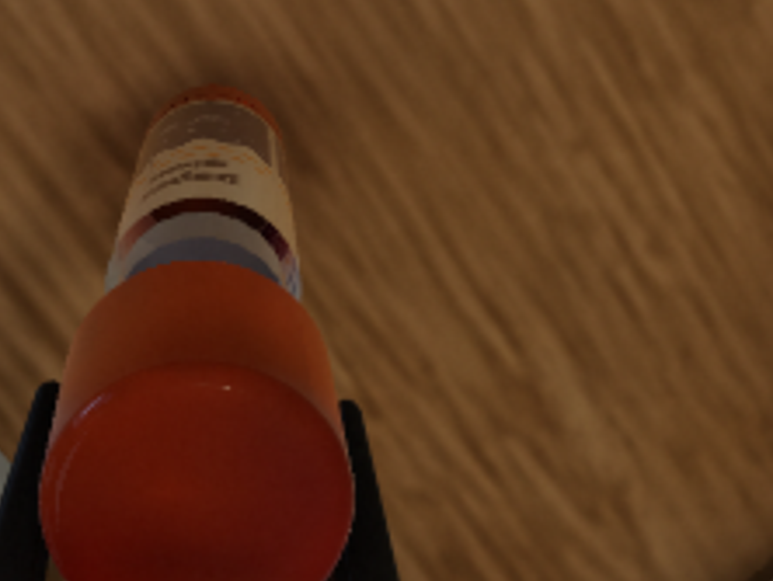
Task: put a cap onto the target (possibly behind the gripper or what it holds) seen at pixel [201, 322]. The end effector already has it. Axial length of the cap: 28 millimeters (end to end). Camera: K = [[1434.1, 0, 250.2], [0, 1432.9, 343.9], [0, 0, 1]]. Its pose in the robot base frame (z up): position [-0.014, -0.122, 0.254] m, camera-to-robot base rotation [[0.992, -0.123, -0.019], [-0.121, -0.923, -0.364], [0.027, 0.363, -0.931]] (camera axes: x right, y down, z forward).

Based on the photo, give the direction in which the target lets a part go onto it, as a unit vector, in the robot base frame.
[0.00, 0.00, -1.00]
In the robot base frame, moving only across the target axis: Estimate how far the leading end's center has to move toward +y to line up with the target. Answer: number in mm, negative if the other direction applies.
-4.9
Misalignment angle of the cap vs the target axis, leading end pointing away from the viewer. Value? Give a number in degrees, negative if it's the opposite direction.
0
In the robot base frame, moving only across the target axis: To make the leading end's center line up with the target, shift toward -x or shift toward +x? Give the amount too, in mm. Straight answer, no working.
0.4 mm -x
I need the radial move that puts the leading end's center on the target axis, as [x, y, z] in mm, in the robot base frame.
[-0.4, -4.9, 0.0]
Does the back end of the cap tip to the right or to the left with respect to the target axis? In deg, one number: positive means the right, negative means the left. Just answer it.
1
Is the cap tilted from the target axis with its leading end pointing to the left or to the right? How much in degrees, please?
1 deg left
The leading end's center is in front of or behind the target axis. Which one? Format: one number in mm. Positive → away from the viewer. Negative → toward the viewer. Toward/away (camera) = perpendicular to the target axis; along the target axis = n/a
-5.0
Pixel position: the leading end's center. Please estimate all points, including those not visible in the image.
(198, 385)
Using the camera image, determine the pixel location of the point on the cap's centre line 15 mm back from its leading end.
(201, 450)
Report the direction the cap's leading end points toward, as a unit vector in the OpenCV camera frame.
[-0.05, -0.37, 0.93]
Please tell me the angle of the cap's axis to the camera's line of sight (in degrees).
23
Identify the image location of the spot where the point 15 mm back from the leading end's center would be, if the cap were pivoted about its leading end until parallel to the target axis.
(197, 450)
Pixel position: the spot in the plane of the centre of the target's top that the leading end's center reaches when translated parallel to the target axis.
(199, 283)
